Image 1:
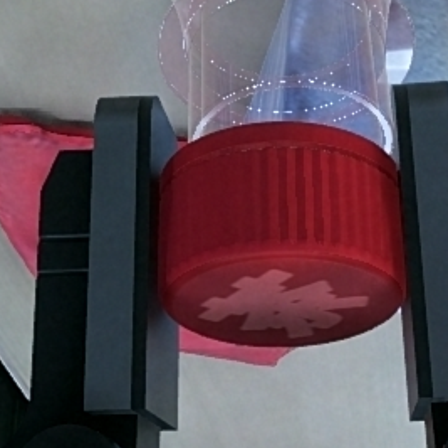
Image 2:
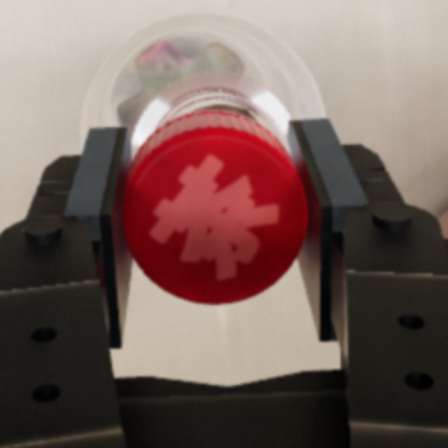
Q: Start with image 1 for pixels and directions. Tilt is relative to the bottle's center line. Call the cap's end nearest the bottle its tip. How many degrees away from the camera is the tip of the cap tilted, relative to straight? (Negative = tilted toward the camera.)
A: -6°
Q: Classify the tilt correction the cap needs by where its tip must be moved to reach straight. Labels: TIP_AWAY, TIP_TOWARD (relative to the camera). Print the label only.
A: TIP_AWAY
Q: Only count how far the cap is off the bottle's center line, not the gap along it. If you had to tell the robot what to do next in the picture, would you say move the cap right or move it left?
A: I'd say move it right.
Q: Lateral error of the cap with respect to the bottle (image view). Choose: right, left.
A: Left
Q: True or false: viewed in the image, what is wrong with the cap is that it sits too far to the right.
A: False
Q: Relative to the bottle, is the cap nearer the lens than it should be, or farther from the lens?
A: Farther
